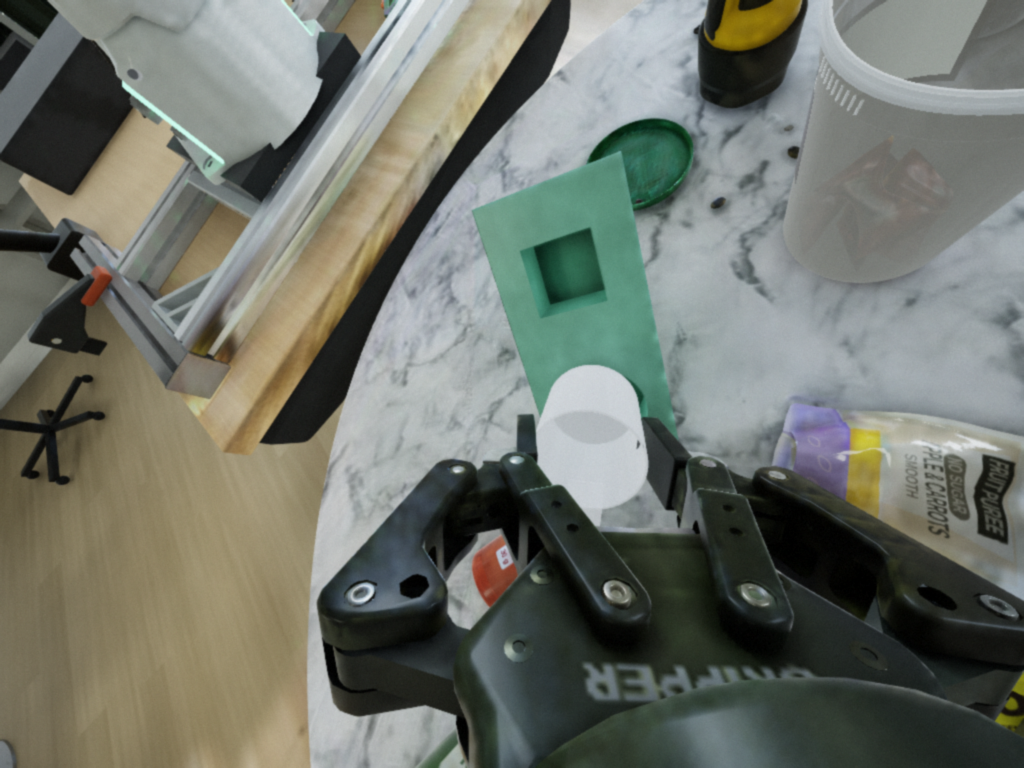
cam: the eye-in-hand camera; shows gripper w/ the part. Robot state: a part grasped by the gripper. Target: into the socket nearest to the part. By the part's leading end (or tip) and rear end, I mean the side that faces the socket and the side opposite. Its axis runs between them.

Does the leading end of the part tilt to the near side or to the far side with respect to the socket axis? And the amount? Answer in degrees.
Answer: far side, 1 degree
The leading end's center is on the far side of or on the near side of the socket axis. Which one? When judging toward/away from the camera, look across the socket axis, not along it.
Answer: near side
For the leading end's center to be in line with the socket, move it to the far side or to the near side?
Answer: far side
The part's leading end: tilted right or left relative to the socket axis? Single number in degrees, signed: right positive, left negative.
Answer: -1
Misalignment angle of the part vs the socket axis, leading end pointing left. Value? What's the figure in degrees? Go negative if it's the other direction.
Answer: 1
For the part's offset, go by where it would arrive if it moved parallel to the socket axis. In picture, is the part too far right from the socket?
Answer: No
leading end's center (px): (592, 405)
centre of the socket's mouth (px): (600, 412)
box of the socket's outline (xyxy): [555, 369, 647, 450]
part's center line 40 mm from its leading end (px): (587, 449)
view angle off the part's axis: 27 degrees
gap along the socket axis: 2 mm
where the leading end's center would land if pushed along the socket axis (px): (592, 404)
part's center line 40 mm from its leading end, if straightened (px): (585, 449)
